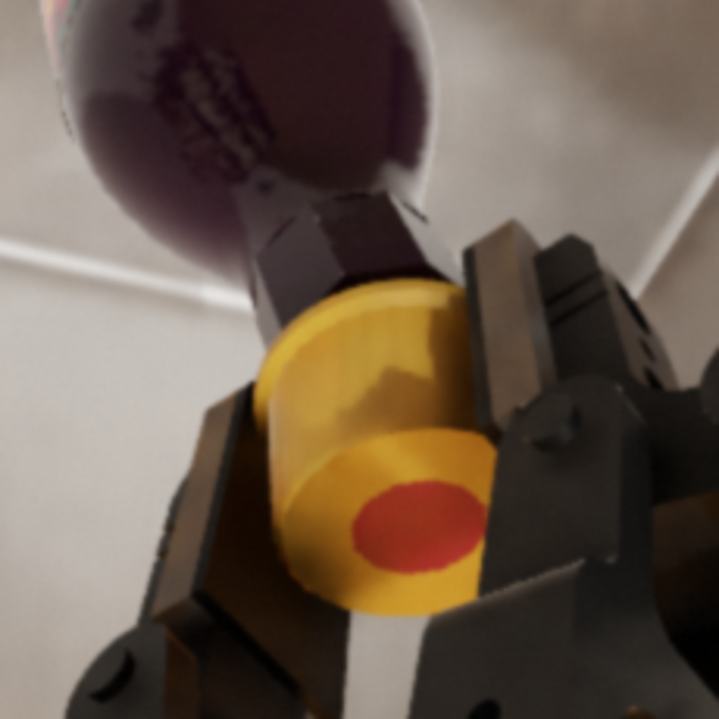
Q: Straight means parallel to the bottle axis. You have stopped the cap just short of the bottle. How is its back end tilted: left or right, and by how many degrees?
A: Left, 11°
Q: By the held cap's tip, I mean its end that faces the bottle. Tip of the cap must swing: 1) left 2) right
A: 1
